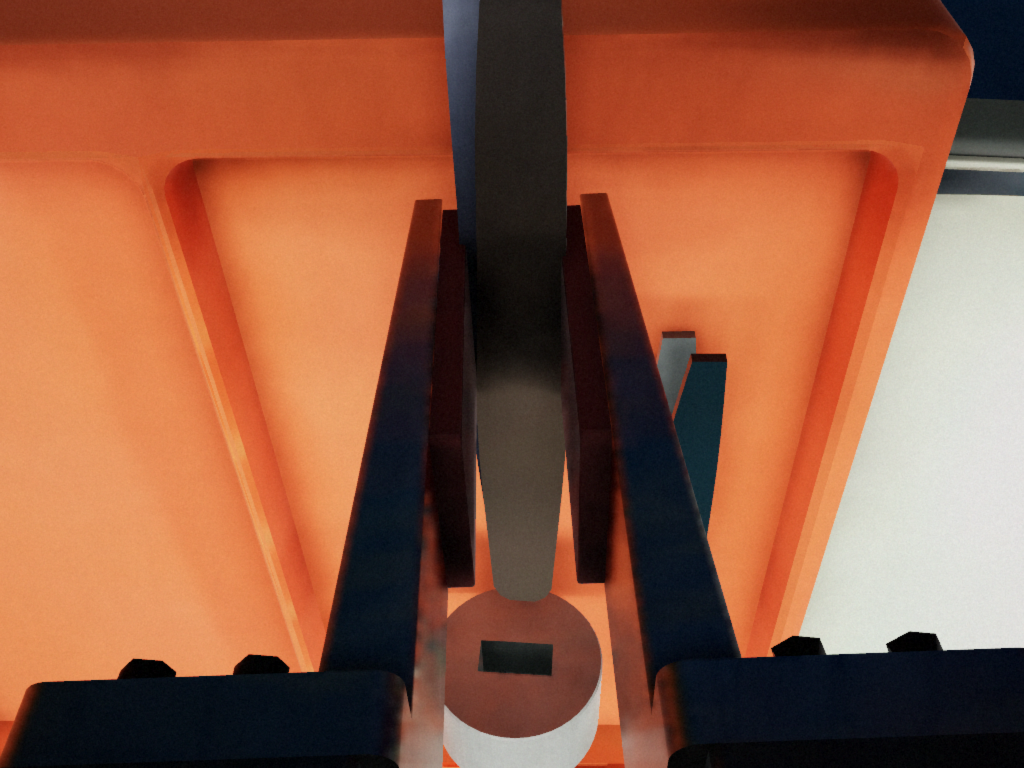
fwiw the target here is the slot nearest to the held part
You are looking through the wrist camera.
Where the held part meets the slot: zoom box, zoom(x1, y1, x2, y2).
zoom(320, 428, 660, 768)
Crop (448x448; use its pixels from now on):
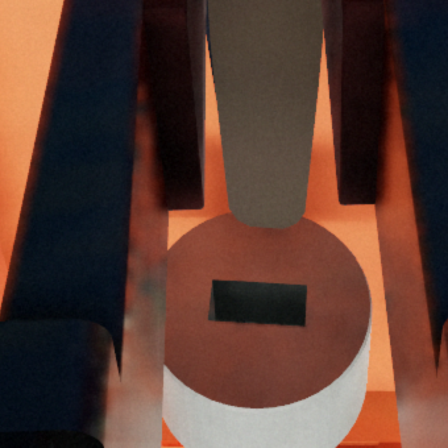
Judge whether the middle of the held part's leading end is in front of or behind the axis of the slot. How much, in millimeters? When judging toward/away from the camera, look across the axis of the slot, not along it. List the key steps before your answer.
Leading end at (268, 216), slot at (258, 302)
Gap along the axis ≈ 18.1 mm
Pushed straight in, it lands at (269, 292)
Its miss has a component of 9.7 px away from the viewer
Scale that way ≈ 6.39 px/mm
Offset = 9.7 / 6.39 = 1.5 mm
Answer: 1.5 mm behind
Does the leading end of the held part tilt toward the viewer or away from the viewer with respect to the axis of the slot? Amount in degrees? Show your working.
If it were straight, the held part would be seen about 35° from end-on
It's seen about 33° from end-on
Its rear end leans 35 - 33 = 2° toward the viewer, so its leading end points away from the viewer
Answer: 2 degrees away
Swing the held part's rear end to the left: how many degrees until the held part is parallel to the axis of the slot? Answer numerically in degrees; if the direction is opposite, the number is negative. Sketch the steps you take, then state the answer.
Leading end at (268, 216)
30 mm back along its center line: (262, 69)
If it were straight, that would be at (264, 63)
The difference has a component of 1.9 px to the left
At about 8.82 px/mm, that's 1.9 / 8.82 = 0.2 mm
Its rear end leans asin(0.2 / 30) = 0° that way
Answer: 0
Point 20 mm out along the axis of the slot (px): (255, 218)
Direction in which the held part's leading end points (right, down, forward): [0.03, 0.71, 0.71]
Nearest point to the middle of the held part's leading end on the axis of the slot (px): (255, 227)
